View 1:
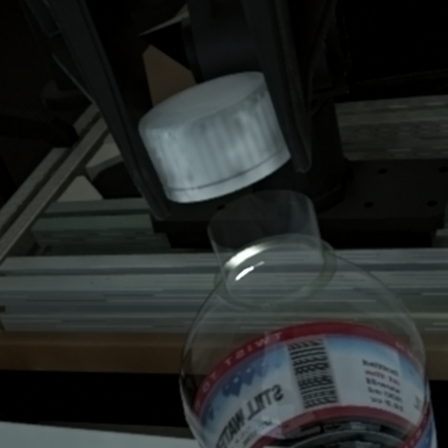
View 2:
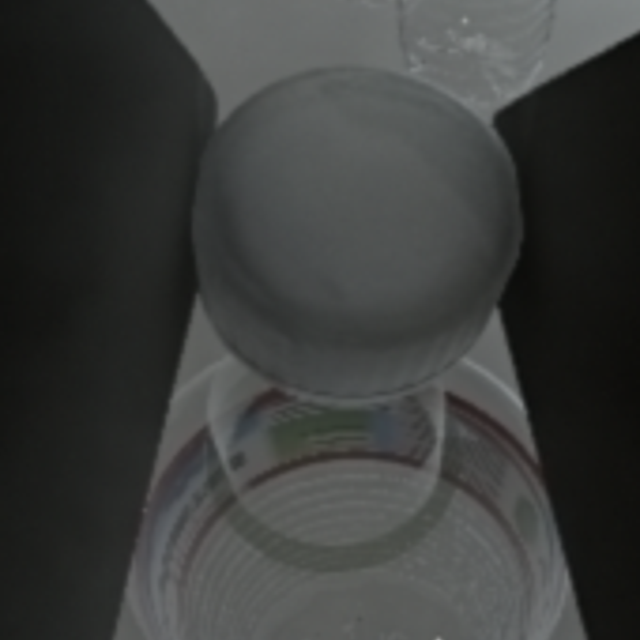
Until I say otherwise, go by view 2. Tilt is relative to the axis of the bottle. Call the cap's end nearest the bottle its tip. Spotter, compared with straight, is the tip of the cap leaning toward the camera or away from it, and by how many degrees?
Away from the camera, 9°

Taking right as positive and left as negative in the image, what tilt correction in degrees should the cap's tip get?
6°

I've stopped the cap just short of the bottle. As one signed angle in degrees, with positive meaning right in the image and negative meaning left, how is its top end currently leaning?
6°

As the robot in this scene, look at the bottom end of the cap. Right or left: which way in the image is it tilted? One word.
left

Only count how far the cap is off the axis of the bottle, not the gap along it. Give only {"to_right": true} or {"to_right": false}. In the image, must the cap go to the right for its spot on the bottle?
{"to_right": false}

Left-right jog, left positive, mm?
3 mm

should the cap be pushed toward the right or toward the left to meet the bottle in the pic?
toward the left

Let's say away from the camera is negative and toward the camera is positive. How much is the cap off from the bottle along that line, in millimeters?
-7 mm
